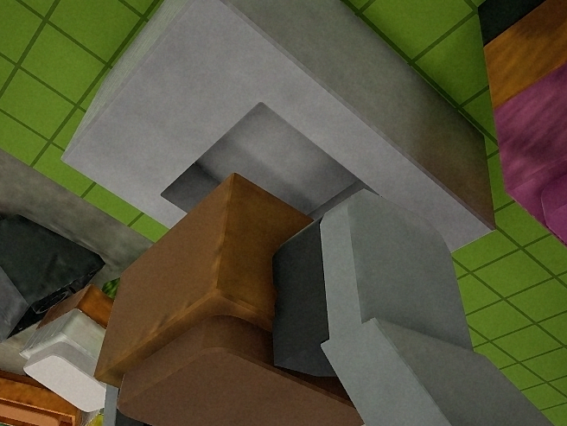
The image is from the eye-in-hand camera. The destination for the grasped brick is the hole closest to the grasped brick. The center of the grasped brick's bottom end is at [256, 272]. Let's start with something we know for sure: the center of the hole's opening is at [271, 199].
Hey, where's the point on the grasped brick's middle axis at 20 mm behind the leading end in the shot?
[243, 388]
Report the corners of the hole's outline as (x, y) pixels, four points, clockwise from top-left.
[159, 194], [260, 100], [391, 203], [279, 273]
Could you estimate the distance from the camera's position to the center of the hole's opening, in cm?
12.7 cm
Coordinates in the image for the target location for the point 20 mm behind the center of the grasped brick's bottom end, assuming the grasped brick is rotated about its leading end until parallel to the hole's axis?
[233, 384]
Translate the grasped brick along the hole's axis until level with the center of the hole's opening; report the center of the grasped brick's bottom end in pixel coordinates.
[280, 153]
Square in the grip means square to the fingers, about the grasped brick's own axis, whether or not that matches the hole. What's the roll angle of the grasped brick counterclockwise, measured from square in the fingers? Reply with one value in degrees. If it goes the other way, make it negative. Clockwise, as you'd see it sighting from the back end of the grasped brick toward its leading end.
0
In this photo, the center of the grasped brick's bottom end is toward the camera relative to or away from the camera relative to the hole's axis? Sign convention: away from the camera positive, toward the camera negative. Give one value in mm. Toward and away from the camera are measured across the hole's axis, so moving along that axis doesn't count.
-12.3
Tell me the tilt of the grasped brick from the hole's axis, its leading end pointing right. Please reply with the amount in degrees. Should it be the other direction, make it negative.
-4
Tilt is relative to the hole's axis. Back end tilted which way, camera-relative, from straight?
Away from the camera.
